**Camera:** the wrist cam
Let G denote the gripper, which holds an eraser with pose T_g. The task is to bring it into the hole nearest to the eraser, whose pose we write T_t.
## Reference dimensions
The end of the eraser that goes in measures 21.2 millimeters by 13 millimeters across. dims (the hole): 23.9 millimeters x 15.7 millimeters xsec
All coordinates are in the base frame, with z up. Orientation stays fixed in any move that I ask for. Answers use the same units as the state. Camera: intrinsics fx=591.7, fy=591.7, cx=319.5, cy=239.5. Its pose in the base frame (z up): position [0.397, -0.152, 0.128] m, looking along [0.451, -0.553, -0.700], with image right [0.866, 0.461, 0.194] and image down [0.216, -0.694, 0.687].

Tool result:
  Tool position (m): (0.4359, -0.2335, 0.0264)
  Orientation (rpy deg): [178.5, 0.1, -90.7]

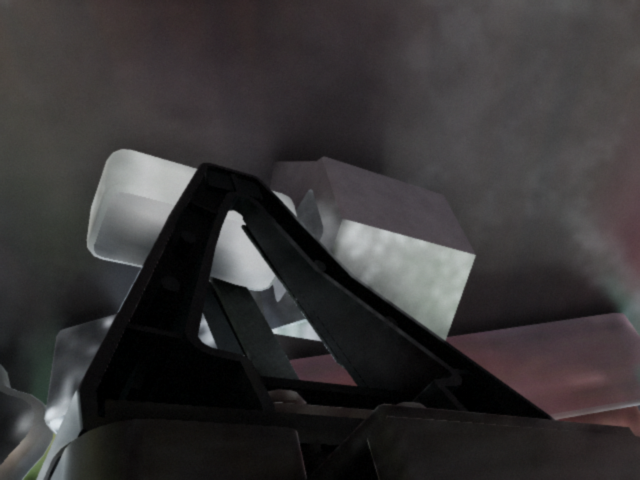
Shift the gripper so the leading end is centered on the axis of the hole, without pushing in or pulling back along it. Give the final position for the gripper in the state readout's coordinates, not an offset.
(0.4359, -0.2303, 0.0290)
